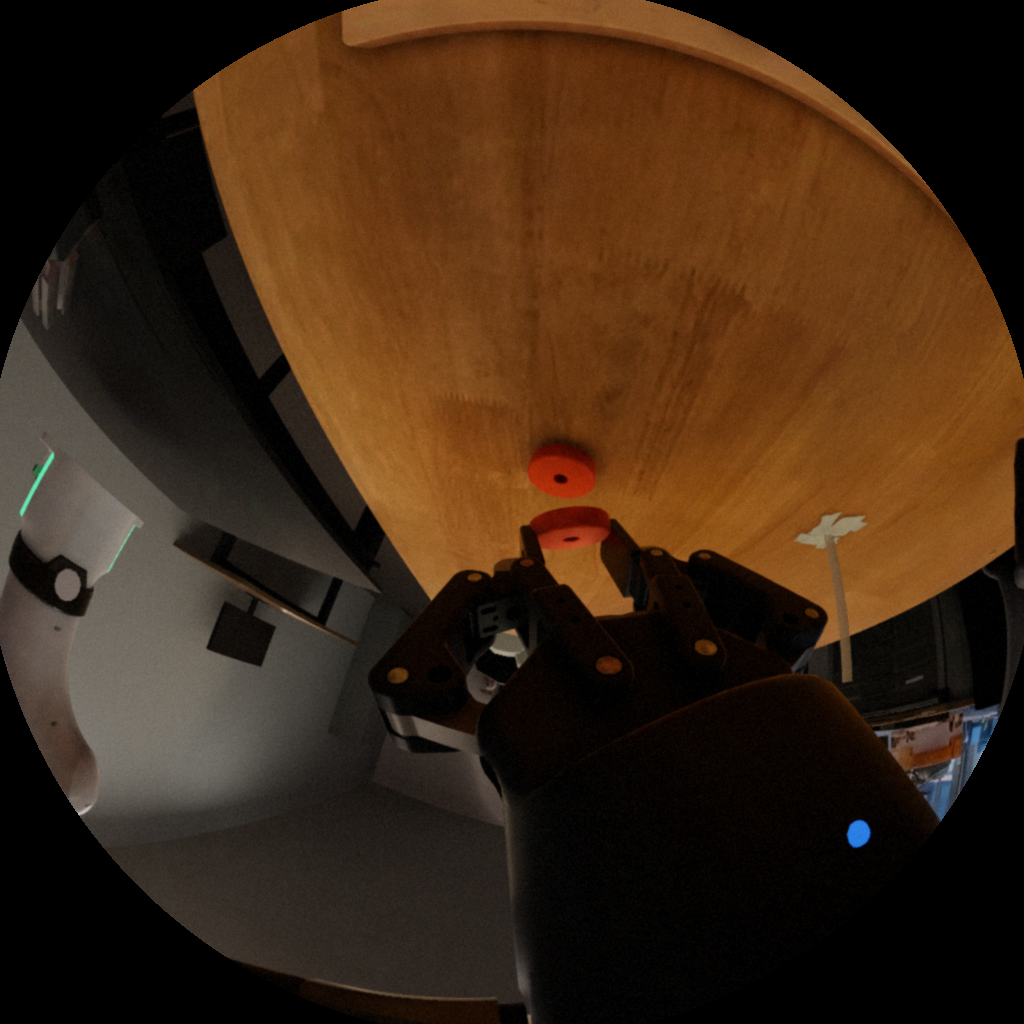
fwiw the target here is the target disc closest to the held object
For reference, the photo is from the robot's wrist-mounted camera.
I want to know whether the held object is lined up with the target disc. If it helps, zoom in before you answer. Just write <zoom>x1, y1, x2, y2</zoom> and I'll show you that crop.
<zoom>470, 380, 660, 570</zoom>
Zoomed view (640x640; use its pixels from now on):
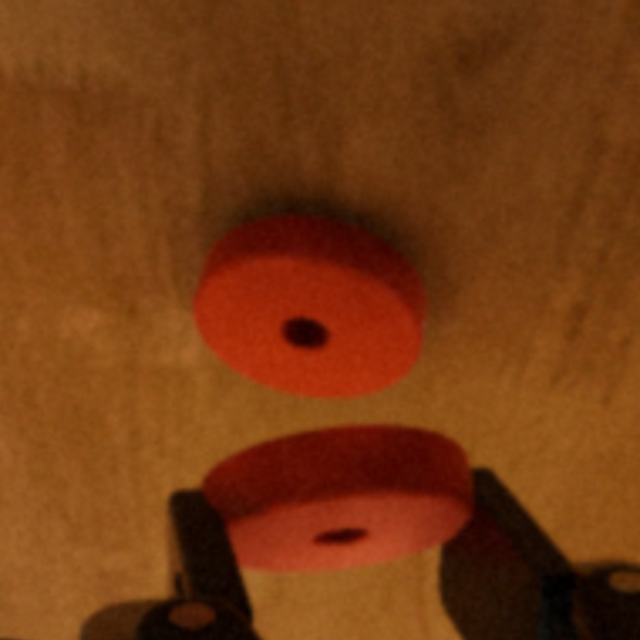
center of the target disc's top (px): (305, 334)
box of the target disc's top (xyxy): [191, 257, 420, 401]
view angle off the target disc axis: 54°
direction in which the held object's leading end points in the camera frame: [-0.07, -0.93, 0.35]
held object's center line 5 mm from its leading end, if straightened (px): (326, 502)
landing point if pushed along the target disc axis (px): (365, 300)
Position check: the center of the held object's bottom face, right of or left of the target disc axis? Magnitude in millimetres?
right, 8.2 mm
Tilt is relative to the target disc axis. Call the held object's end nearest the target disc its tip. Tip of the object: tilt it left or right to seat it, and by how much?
Right by 18°
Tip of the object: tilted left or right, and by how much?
Left by 18°
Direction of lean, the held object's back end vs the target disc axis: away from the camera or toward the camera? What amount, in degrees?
away, 11°
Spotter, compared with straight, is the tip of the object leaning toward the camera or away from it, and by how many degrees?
Toward the camera, 11°
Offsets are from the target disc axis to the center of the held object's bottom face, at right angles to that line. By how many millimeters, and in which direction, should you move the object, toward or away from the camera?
11.7 mm away from the camera
